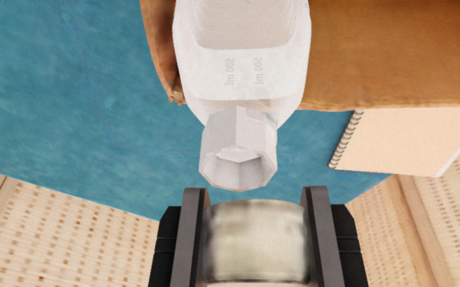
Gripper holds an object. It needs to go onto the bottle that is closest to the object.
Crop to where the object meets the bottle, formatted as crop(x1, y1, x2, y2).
crop(130, 37, 380, 287)
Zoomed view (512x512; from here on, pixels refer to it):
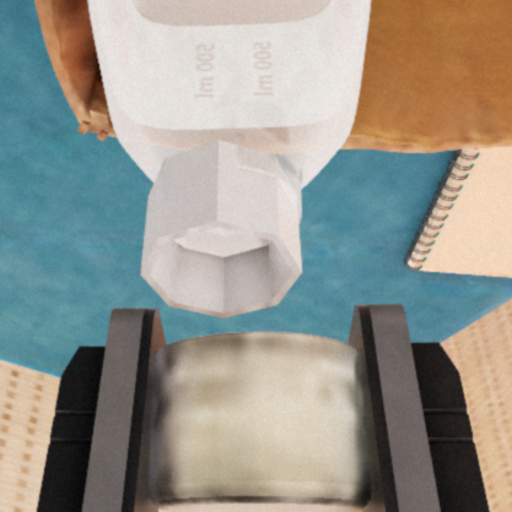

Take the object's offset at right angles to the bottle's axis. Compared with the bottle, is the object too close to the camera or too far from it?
Too far

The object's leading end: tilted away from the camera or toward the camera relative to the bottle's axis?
Toward

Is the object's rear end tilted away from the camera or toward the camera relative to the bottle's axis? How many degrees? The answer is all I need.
Away, 16 degrees
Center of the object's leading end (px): [256, 361]
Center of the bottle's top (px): [220, 273]
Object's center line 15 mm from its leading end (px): [258, 463]
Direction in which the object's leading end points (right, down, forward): [0.01, -0.90, 0.43]

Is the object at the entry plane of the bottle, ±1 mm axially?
No
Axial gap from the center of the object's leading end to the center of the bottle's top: 14.7 mm
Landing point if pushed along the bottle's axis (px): [253, 283]
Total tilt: 16 degrees
